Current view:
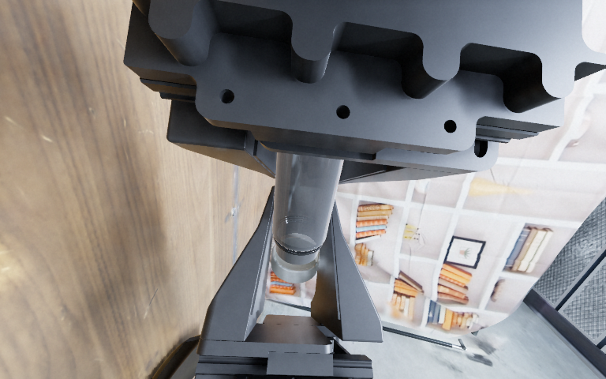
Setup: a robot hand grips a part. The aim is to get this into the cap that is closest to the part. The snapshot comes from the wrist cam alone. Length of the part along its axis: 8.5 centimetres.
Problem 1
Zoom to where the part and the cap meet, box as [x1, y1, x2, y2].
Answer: [210, 130, 390, 310]
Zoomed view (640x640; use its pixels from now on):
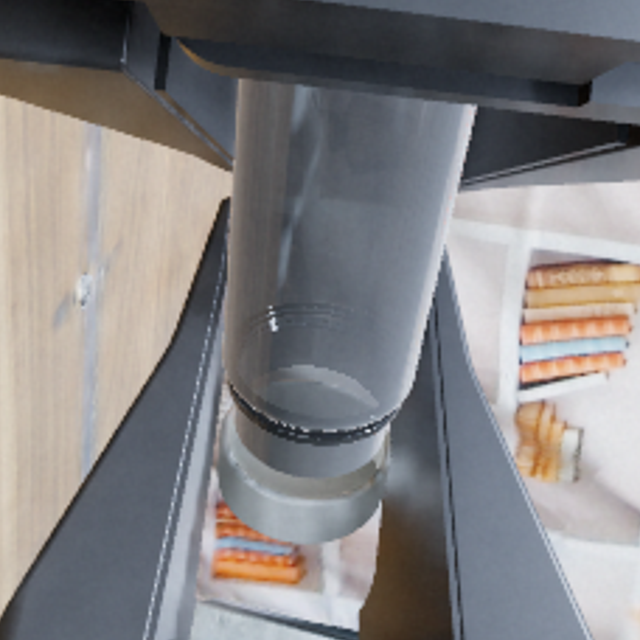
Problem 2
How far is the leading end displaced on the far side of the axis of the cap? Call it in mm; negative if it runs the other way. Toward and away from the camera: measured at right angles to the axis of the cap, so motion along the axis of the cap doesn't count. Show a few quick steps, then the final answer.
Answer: Leading end at [310, 416], cap at [306, 433]
Gap along the axis ≈ 6.2 mm
Pushed straight in, it lands at [306, 440]
Its miss has a component of 6.8 px closer to the camera
Scale that way ≈ 3.52 px/mm
Offset = 6.8 / 3.52 = 1.9 mm
Answer: -1.9
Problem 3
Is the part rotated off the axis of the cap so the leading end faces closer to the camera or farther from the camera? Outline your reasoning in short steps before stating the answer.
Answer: If it were straight, the part would be seen about 49° from end-on
It's seen about 46° from end-on
Its tail end leans 49 - 46 = 3° closer to the camera, so its leading end points farther from the camera
Answer: farther
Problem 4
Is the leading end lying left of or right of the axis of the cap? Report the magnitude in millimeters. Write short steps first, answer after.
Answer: Leading end at [310, 416], cap at [306, 433]
Gap along the axis ≈ 6.2 mm
Pushed straight in, it lands at [306, 440]
Its miss has a component of 1.0 px right
Scale that way ≈ 4.89 px/mm
Offset = 1.0 / 4.89 = 0.2 mm
Answer: right, 0.2 mm
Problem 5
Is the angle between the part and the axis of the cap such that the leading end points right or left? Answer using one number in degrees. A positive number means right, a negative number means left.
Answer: 0
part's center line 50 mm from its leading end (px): [342, 192]
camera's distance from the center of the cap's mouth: 14.6 cm
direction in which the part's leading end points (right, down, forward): [-0.12, 0.88, 0.46]
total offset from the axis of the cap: 1.9 mm
